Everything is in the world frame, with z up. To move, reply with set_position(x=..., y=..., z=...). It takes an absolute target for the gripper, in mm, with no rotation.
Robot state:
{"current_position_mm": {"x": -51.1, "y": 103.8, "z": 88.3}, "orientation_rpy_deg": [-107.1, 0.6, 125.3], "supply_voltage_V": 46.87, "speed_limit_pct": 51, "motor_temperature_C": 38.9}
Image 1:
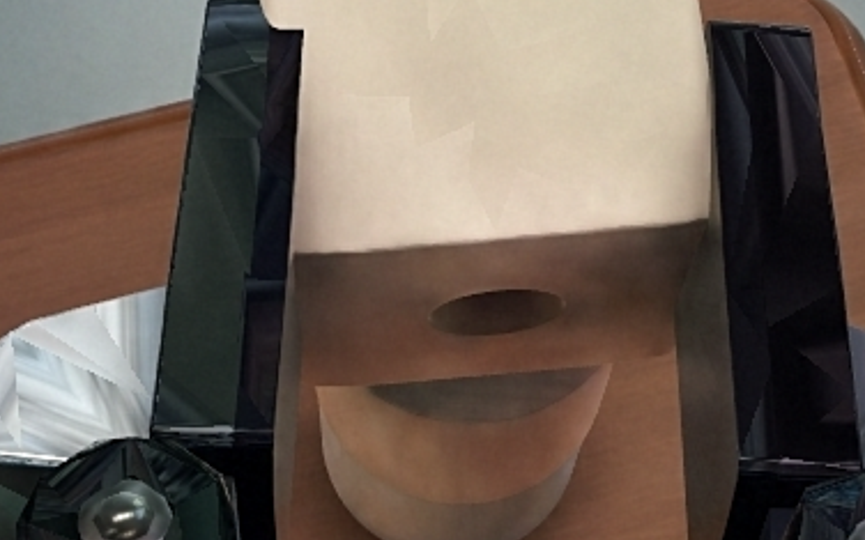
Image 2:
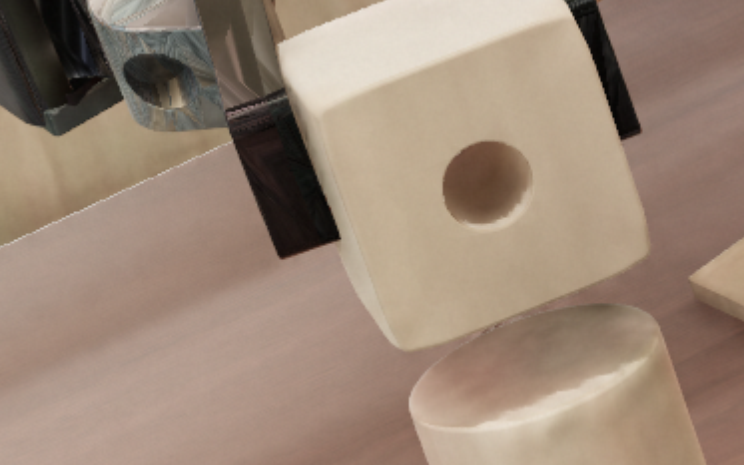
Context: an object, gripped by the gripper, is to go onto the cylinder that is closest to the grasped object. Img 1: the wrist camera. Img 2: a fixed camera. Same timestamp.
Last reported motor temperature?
38.9 C

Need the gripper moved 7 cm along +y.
set_position(x=-51.1, y=173.8, z=88.3)
